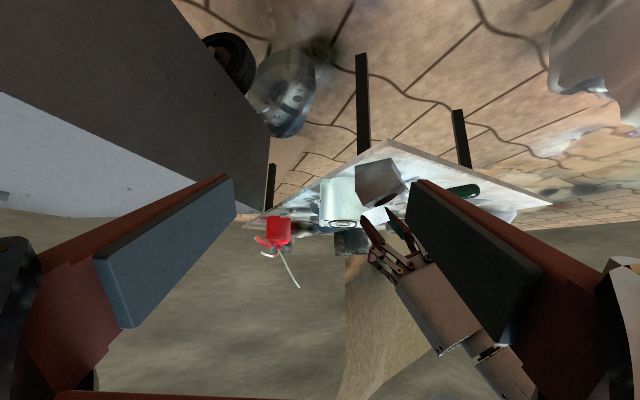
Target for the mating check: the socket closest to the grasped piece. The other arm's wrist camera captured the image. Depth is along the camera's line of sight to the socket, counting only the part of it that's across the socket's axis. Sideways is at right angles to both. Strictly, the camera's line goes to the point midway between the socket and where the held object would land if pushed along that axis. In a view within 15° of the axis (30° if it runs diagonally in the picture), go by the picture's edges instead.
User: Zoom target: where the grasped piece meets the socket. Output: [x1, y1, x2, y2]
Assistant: [320, 150, 420, 250]
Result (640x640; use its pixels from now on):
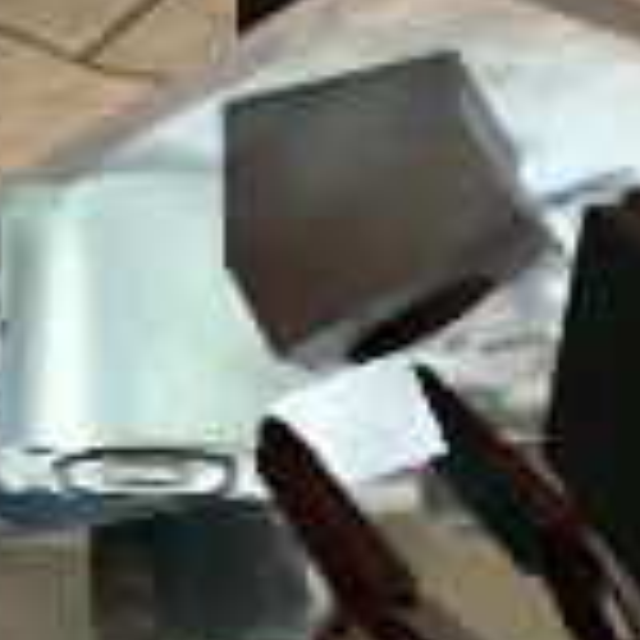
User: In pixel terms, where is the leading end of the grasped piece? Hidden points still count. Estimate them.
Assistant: (338, 379)
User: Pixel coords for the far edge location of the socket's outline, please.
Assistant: (426, 339)
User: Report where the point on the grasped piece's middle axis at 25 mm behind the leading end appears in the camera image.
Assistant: (374, 467)
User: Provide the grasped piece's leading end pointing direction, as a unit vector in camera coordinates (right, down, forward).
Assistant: [-0.34, -0.92, 0.19]
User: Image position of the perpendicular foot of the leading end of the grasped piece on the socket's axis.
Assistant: (427, 335)
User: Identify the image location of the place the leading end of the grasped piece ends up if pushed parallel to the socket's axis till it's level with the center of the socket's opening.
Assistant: (330, 366)
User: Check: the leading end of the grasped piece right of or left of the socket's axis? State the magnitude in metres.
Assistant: left, 0.026 m
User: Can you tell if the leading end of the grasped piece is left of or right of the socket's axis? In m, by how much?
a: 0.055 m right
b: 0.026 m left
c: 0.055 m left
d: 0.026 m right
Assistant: b
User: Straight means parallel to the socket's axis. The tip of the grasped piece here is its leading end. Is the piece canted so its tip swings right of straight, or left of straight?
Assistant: Right
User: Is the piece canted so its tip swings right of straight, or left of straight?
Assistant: Right
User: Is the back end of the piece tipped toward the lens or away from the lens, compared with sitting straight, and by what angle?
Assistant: Away from the lens, 9°
